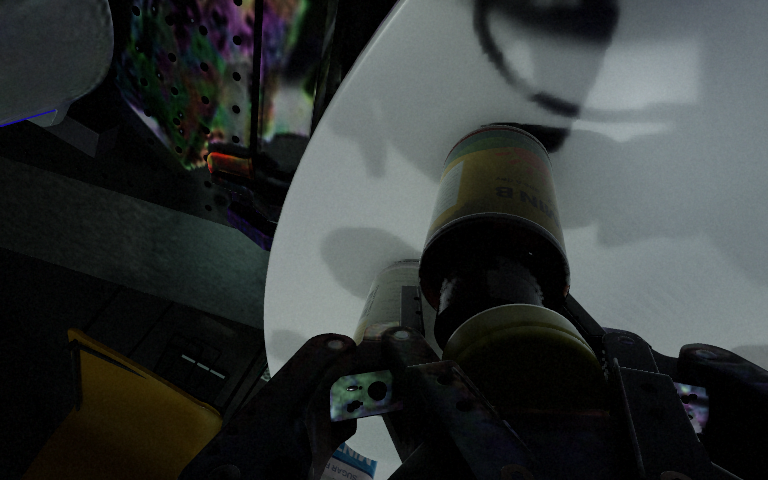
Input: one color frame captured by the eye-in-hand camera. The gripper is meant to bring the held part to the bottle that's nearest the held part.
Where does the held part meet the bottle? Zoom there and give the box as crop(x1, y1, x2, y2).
crop(420, 230, 670, 480)
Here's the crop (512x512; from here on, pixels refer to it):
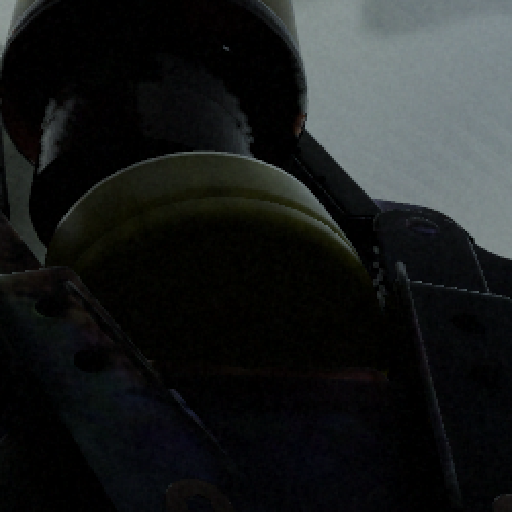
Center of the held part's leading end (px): (189, 276)
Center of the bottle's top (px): (140, 219)
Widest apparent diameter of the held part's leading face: 298 px
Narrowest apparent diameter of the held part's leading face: 233 px
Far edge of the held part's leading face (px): (192, 385)
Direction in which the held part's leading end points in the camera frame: [0.04, -0.39, 0.92]
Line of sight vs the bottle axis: 48 deg
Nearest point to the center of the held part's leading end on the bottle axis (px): (138, 264)

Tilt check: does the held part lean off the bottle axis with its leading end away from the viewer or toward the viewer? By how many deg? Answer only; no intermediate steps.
12 deg away

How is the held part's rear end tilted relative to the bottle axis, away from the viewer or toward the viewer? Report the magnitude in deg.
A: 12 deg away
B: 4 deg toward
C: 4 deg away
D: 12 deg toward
D
